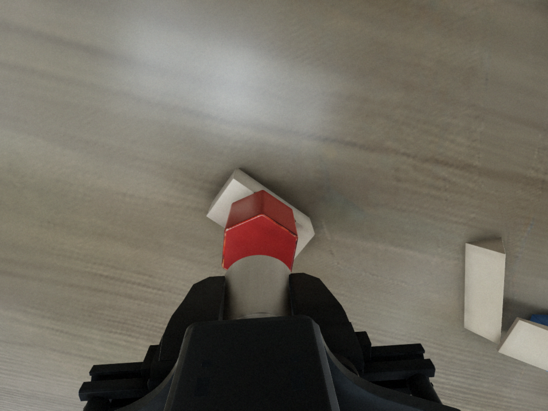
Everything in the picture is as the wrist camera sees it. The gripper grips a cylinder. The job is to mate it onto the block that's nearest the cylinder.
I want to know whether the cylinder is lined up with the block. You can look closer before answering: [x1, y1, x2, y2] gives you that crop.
[170, 150, 380, 360]
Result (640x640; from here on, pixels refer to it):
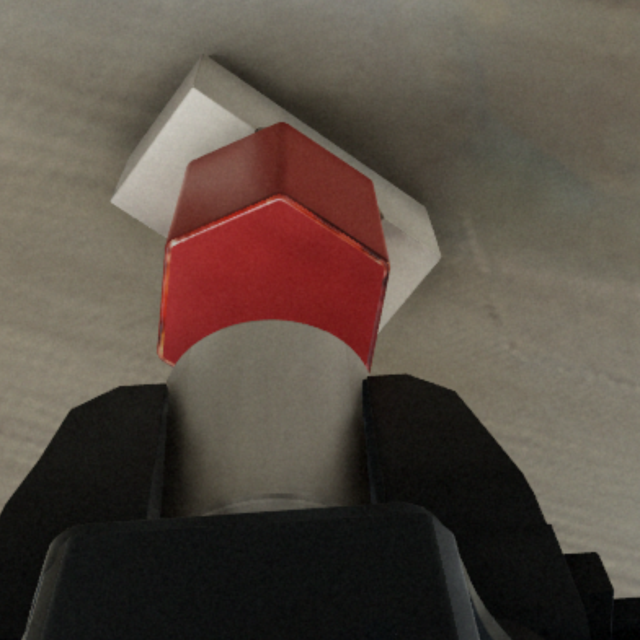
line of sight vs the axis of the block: 26.9°
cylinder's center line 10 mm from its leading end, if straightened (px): (267, 439)
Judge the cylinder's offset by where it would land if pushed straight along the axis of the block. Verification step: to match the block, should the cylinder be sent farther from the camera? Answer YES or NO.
YES
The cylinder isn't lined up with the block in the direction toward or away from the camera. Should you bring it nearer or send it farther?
Farther
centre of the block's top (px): (272, 312)
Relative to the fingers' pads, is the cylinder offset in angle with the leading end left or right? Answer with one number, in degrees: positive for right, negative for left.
-0.1
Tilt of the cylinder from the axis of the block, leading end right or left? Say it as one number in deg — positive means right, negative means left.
-2.1
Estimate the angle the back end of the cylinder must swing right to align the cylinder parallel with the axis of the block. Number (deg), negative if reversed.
-2.1
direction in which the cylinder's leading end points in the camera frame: [-0.05, -0.52, 0.85]
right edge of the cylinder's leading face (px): (373, 398)
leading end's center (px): (269, 398)
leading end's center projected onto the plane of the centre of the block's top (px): (272, 296)
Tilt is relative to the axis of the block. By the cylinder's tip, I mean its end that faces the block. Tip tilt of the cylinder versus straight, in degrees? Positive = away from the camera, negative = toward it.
-11.8°
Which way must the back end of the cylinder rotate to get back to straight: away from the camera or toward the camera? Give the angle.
Toward the camera, 11.8°
